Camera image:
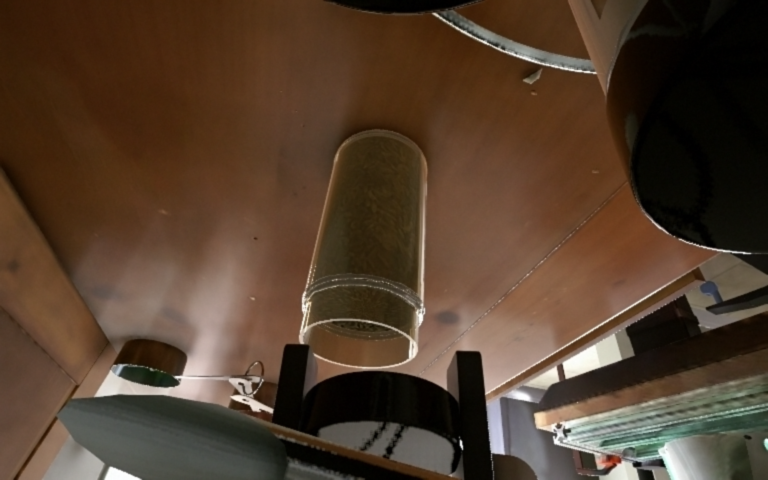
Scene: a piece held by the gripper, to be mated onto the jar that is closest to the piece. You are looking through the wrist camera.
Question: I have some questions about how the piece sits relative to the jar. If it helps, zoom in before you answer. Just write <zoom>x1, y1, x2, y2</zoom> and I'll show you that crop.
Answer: <zoom>230, 200, 510, 480</zoom>
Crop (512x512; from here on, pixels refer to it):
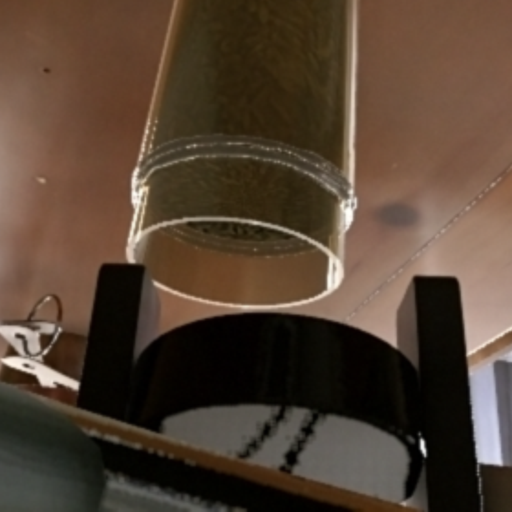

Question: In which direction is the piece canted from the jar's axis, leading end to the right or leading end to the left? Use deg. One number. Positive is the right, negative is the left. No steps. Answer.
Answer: -1

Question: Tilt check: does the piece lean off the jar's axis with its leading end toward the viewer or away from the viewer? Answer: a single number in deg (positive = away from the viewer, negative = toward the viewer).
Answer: 11

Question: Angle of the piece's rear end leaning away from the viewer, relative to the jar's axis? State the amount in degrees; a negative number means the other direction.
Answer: -11

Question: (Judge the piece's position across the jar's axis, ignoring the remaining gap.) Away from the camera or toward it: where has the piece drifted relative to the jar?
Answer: Toward it

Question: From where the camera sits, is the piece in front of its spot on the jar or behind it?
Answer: in front
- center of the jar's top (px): [234, 267]
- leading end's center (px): [277, 388]
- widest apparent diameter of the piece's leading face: 288 px
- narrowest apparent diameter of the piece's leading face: 136 px
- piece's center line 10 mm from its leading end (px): [273, 454]
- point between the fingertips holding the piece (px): [279, 279]
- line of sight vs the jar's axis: 67°
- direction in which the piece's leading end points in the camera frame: [0.05, -0.66, 0.75]
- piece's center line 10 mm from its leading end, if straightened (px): [271, 458]
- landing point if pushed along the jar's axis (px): [287, 257]
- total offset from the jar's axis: 11.4 mm
